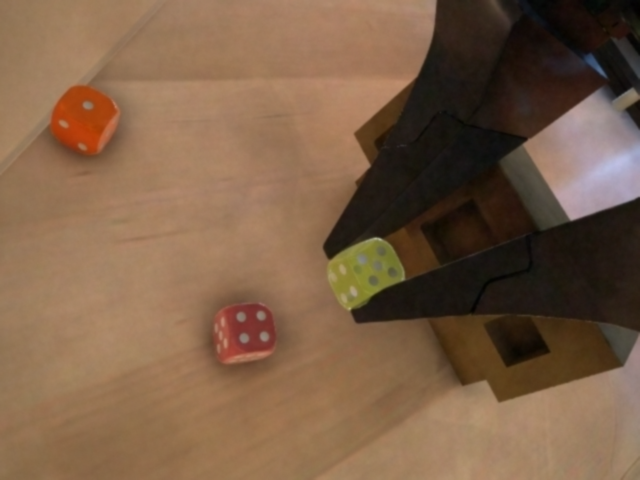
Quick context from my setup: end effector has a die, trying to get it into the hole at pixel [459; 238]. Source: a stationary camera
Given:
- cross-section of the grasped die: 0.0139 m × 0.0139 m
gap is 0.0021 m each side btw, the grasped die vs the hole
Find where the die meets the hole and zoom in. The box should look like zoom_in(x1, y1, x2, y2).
zoom_in(280, 160, 540, 420)
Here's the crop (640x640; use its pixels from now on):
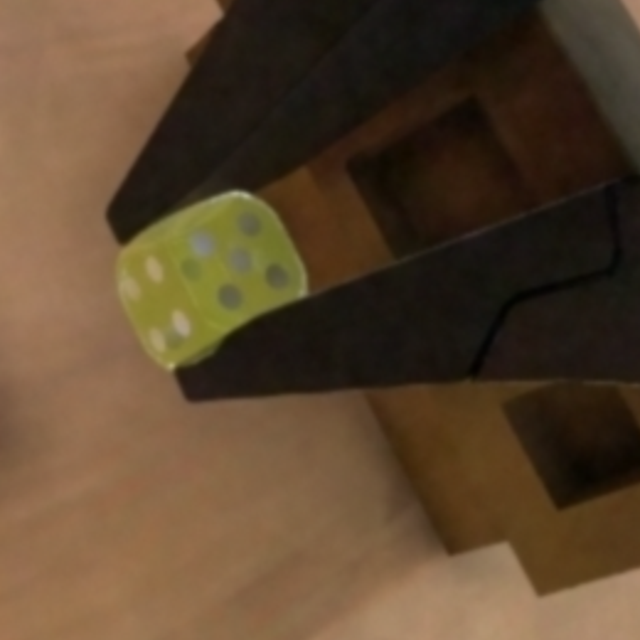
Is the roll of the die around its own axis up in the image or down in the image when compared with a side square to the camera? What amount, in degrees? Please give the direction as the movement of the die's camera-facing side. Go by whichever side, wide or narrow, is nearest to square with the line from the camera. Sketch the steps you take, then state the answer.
Across its leading end, its midline runs from (231, 203) to (291, 319)
Square to the camera, that would run from (235, 201) to (287, 321)
So it's rolled about 7° up in the image
=> Up, 7°
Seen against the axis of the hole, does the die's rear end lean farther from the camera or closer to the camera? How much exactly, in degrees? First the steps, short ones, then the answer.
If it were straight, the die would be seen about 34° from end-on
It's seen about 56° from end-on
Its rear end leans 56 - 34 = 22° farther from the camera, so its leading end points closer to the camera
=> Farther, 22°
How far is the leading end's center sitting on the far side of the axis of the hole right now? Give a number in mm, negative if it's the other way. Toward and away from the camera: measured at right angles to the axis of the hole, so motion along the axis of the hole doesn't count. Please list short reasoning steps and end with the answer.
Leading end at (261, 261), hole at (441, 194)
Gap along the axis ≈ 19.3 mm
Pushed straight in, it lands at (349, 233)
Its miss has a component of 100.1 px farther from the camera
Scale that way ≈ 7.91 px/mm
Offset = 100.1 / 7.91 = 12.7 mm
=> 12.7
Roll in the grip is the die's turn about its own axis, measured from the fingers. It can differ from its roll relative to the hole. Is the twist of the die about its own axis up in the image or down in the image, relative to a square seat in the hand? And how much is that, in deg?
0°
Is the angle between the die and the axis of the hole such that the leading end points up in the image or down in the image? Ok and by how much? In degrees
Up, 4°
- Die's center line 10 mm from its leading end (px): (186, 292)
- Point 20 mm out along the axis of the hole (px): (355, 219)
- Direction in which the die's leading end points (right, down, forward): [0.83, -0.29, 0.47]
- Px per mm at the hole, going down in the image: 9.0
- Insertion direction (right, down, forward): [0.64, -0.13, 0.75]
